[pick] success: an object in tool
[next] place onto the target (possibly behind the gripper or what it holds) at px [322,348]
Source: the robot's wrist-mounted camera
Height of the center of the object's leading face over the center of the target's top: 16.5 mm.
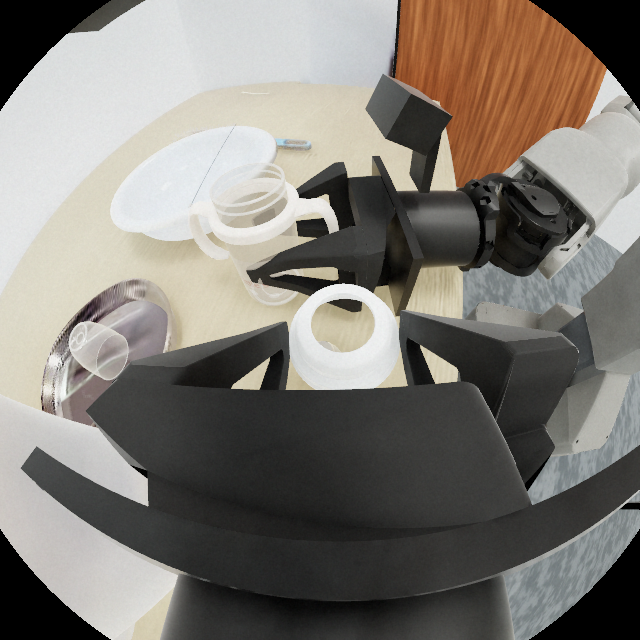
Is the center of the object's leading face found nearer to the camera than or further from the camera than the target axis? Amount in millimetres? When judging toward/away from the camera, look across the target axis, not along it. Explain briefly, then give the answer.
Lower end at (344, 342), target at (322, 348)
Gap along the axis ≈ 16.5 mm
Pushed straight on, it lands at (342, 353)
Its miss has a component of 4.3 px nearer to the camera
Scale that way ≈ 1.79 px/mm
Offset = 4.3 / 1.79 = 2.4 mm
Final answer: nearer, 2.4 mm

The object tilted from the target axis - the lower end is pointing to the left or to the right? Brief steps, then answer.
Lower end at (344, 342)
20 mm back along its center line: (343, 325)
If it were straight, that would be at (346, 323)
The difference has a component of 3.6 px to the left
At about 2.51 px/mm, that's 3.6 / 2.51 = 1.4 mm
Its back end leans asin(1.4 / 20) = 4° that way, so its lower end points to the right
Final answer: right

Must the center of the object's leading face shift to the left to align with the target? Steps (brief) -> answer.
Lower end at (344, 342), target at (322, 348)
Gap along the axis ≈ 16.5 mm
Pushed straight on, it lands at (342, 353)
Its miss has a component of 19.9 px to the right
Scale that way ≈ 1.9 px/mm
Offset = 19.9 / 1.9 = 10.5 mm
Final answer: yes

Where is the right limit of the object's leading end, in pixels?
(398, 342)

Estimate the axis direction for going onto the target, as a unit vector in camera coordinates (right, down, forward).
[0.03, 0.44, 0.90]

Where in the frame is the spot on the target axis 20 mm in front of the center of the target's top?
(321, 333)

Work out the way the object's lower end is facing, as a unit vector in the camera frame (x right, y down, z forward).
[0.11, 0.42, 0.90]
